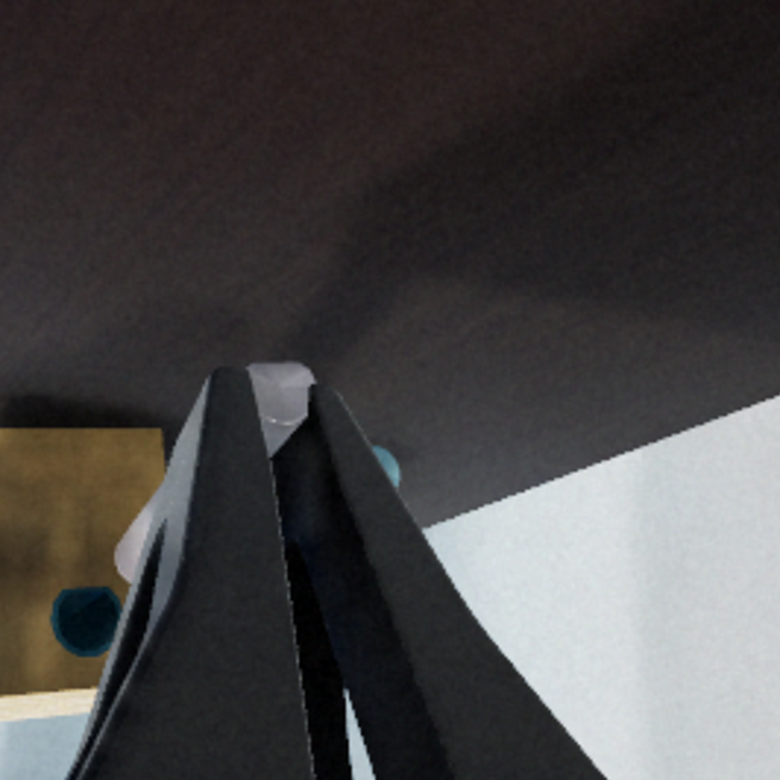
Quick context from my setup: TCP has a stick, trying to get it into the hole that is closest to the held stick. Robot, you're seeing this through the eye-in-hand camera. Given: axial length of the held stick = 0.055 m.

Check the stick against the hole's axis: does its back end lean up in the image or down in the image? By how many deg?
3° up

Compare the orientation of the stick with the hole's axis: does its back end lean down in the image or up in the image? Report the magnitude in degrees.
3° up

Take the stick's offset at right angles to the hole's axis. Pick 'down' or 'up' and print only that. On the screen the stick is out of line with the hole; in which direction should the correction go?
down

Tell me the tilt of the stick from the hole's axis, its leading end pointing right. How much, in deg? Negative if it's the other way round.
5
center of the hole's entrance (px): (87, 618)
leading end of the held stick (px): (143, 557)
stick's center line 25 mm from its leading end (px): (194, 494)
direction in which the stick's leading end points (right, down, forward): [-0.34, 0.46, 0.82]
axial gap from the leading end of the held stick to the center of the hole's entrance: 14 mm
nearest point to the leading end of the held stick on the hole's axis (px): (118, 597)
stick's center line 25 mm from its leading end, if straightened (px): (212, 506)
